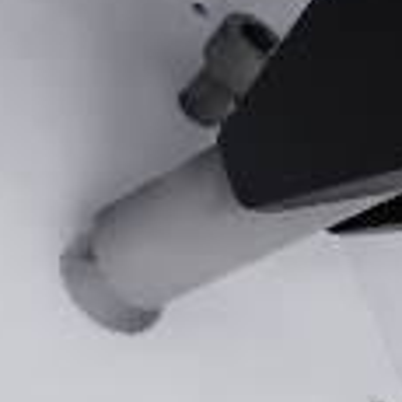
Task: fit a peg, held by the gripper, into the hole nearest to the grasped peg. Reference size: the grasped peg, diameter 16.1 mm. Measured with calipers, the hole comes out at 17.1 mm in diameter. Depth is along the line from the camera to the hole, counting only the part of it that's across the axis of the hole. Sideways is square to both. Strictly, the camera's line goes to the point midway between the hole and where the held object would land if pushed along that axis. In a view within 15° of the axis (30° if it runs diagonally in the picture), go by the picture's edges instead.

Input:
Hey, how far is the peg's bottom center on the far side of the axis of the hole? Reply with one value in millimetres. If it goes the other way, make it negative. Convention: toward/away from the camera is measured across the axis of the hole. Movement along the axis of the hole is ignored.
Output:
0.2

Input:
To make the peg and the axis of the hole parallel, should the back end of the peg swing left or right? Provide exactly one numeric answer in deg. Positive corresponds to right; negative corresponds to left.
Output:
-16

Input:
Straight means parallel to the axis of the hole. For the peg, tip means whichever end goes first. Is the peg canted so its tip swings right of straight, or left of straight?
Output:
Left

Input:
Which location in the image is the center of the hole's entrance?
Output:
(113, 281)

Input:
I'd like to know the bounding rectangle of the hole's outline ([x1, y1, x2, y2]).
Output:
[60, 232, 164, 332]

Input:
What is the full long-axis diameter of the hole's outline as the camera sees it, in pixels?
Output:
118 px

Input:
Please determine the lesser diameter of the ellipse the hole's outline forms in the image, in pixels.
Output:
82 px

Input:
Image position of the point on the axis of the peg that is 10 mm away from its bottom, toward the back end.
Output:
(183, 230)

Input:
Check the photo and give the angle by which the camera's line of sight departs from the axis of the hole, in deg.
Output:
46°

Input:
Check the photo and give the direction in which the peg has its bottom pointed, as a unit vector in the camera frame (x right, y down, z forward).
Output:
[-0.66, 0.36, 0.66]

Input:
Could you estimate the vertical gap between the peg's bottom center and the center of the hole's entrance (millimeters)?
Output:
5.4 mm

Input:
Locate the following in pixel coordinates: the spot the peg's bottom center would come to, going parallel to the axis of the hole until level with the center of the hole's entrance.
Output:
(111, 277)

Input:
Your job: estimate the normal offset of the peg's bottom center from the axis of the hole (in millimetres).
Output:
0.6 mm
